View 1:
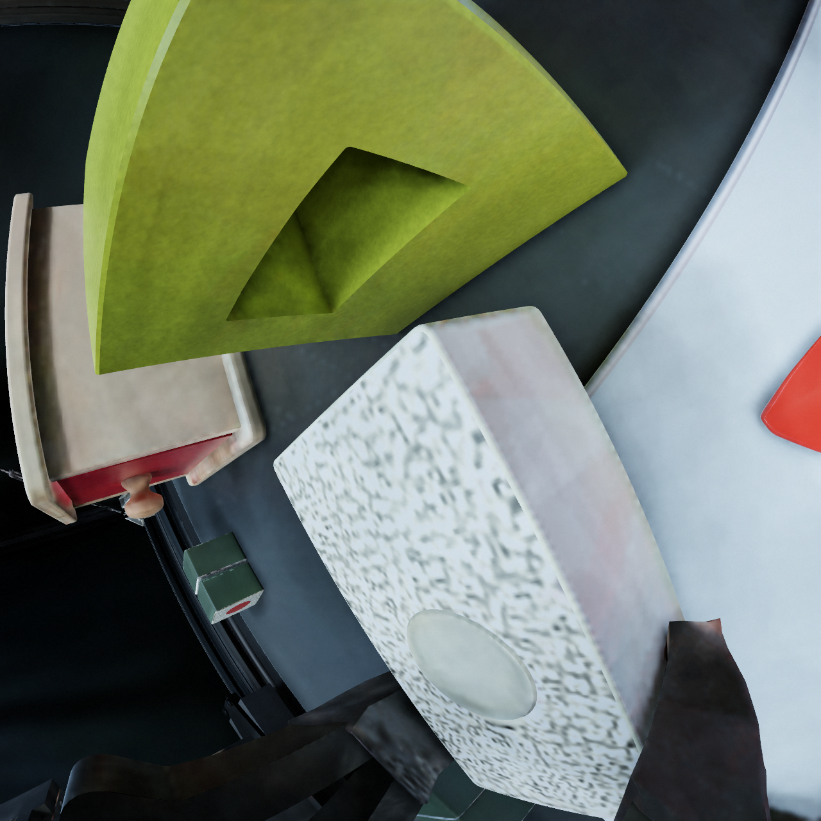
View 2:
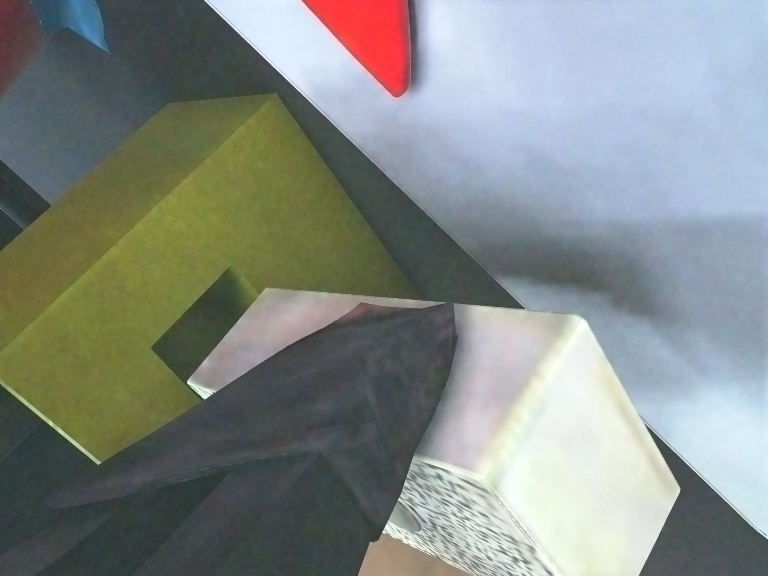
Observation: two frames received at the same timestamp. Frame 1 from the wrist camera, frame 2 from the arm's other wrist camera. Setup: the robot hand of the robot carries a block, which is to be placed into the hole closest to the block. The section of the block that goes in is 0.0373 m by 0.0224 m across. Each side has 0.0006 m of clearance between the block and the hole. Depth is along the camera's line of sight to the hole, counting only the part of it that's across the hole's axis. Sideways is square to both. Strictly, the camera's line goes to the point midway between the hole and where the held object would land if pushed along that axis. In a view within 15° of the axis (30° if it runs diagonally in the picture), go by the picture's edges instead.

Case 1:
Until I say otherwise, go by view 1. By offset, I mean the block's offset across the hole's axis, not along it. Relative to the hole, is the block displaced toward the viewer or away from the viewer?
Toward the viewer
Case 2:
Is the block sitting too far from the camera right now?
No
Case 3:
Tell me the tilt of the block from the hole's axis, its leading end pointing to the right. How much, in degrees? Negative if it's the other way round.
-7
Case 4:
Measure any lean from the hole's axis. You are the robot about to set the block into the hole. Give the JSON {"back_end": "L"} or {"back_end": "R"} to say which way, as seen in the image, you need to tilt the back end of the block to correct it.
{"back_end": "L"}
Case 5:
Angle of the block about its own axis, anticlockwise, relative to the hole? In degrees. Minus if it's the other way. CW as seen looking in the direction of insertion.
1
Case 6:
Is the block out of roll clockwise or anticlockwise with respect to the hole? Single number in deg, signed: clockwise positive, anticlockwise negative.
-1
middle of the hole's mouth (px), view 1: [336, 253]
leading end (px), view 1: [389, 388]
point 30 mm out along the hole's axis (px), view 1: [410, 438]
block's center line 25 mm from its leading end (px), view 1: [484, 556]
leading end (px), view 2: [290, 396]
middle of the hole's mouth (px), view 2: [249, 366]
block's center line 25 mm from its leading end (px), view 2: [368, 418]
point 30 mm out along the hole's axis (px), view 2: [326, 404]
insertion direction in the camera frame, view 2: [-0.60, -0.15, 0.78]
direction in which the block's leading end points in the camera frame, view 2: [-0.60, -0.03, 0.80]
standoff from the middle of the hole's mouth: 23.1 mm
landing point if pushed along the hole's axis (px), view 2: [233, 368]
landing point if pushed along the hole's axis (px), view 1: [331, 242]
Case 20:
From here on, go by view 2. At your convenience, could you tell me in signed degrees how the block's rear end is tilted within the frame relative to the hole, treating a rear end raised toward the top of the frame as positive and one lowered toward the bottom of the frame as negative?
+6°
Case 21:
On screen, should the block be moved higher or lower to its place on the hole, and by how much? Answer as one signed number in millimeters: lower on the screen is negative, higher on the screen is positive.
+1.7 mm
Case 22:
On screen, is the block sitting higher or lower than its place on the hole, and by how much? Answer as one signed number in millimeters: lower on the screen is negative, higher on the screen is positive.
-1.7 mm
